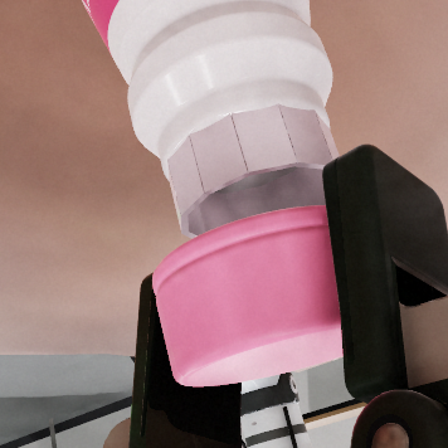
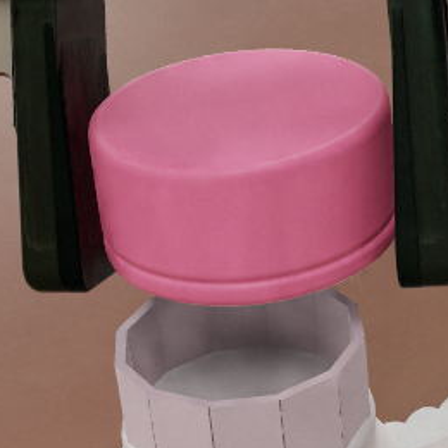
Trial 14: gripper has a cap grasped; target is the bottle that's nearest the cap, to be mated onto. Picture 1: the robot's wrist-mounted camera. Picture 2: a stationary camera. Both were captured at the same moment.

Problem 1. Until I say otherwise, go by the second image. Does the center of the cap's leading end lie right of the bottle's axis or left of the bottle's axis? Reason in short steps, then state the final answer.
Leading end at (253, 232), bottle at (238, 333)
Gap along the axis ≈ 11.2 mm
Pushed straight on, it lands at (261, 304)
Its miss has a component of 25.3 px right
Scale that way ≈ 7.38 px/mm
Offset = 25.3 / 7.38 = 3.4 mm
=> right
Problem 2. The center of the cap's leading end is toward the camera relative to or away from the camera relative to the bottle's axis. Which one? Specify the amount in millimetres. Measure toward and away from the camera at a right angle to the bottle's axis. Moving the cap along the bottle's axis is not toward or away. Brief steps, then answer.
The second image: leading end at (253, 232), bottle at (238, 333)
The first image: leading end at (259, 253), bottle at (263, 207)
Let g be the gap along the axis, d the offset away from the second image's camera, and s the offset to the right in the second image
s ≈ 3.4 mm
In the second image it looks 13.2 mm out along the axis: 0.85 g + 0.53 d - 0.01 s = 13.2
In the first image it looks 7.6 mm out along the axis: 0.92 g - 0.26 d - 0.29 s = 7.6
Solving: g = 11.3 mm, d = 6.9 mm
=> 6.9 mm away
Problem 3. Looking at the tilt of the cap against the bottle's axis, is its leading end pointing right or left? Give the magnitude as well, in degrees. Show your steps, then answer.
Leading end at (253, 232)
10 mm back along its center line: (244, 165)
If it were straight, that would be at (246, 165)
The difference has a component of 1.3 px left
At about 7.64 px/mm, that's 1.3 / 7.64 = 0.2 mm
Its rear end leans asin(0.2 / 10) = 1° that way, so its leading end points right
=> 1 degree right
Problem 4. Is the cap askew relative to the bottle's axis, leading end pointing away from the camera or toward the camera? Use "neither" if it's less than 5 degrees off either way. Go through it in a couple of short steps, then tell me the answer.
If it were straight, the cap would be seen about 62° from end-on
It's seen about 62° from end-on
Its rear end leans 62 - 62 = 0°
=> neither
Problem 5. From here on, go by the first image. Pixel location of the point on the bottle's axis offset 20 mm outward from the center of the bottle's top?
(292, 304)
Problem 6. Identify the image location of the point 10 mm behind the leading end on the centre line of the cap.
(274, 306)
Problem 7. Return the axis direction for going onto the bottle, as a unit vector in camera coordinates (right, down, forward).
[-0.23, -0.89, 0.39]
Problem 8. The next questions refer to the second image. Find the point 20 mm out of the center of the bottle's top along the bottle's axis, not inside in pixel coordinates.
(223, 200)
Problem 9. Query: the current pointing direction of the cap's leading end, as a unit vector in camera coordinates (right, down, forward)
[0.11, 0.88, 0.47]
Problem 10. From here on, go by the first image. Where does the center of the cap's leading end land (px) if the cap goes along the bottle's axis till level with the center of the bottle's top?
(244, 197)
